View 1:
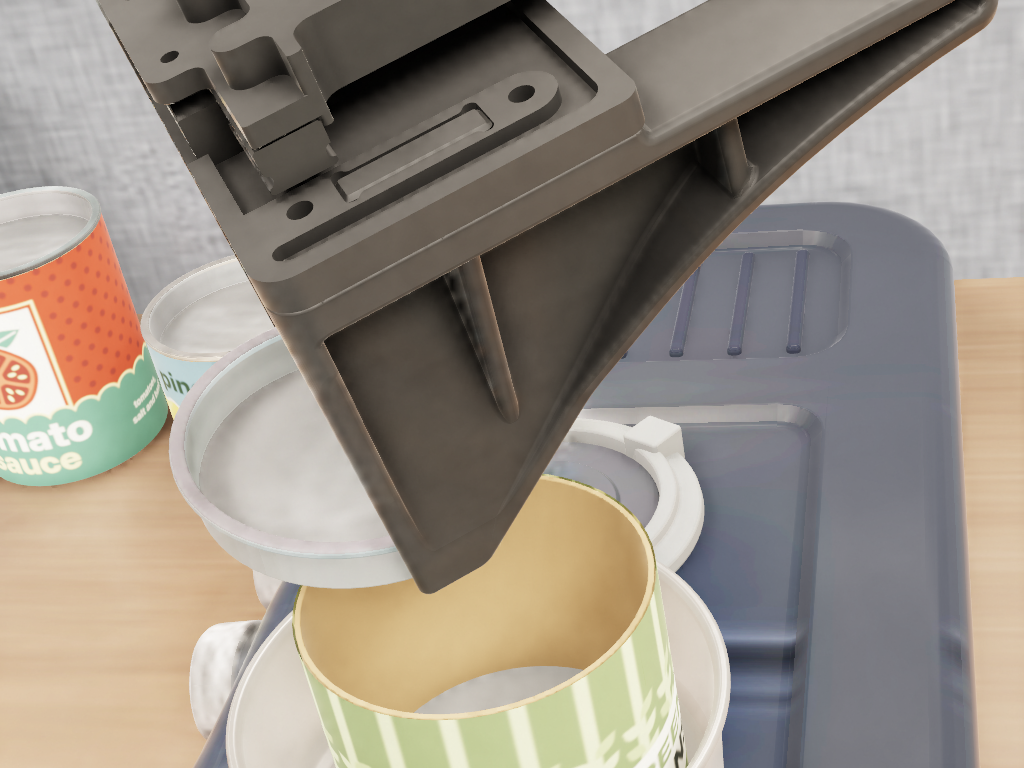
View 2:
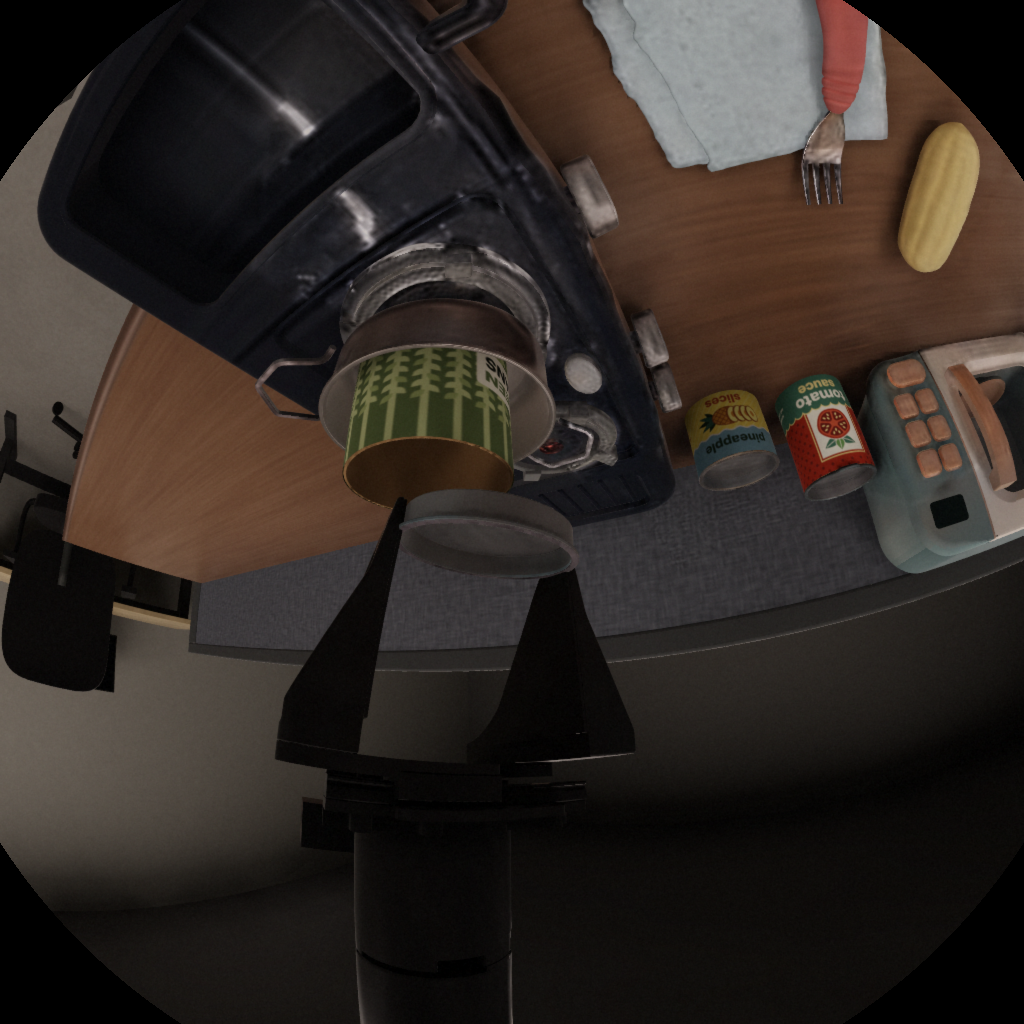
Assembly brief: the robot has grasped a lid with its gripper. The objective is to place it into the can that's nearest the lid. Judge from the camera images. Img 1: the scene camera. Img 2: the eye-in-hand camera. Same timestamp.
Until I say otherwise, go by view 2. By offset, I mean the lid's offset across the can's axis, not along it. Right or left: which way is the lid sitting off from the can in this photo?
right

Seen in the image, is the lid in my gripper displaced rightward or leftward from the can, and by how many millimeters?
Rightward, 22 mm

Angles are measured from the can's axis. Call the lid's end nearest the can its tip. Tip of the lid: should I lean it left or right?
Left.

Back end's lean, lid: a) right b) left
b
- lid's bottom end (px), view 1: (365, 465)
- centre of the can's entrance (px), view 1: (472, 584)
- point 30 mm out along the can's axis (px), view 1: (439, 443)
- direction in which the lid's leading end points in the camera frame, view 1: [0.06, 0.77, 0.64]
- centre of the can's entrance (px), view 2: (428, 481)
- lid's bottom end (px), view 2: (488, 525)
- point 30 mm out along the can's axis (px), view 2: (425, 561)
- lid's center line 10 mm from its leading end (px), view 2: (484, 552)
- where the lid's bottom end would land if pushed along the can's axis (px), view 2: (487, 480)
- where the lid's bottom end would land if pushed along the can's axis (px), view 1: (386, 543)

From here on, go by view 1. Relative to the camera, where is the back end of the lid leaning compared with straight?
Toward the camera

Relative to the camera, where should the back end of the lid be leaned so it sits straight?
Away from the camera
